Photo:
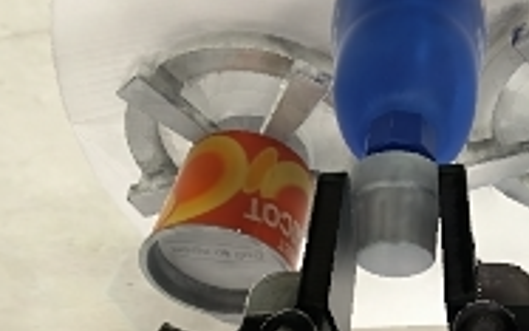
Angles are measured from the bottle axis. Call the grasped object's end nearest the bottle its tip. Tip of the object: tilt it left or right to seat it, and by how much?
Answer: Right by 3°
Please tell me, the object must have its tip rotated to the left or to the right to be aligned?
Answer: To the right.
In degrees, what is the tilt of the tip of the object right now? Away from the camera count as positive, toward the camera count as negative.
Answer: -10°
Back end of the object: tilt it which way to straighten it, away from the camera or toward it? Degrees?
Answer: Toward the camera, 10°
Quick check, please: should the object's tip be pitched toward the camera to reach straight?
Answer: No
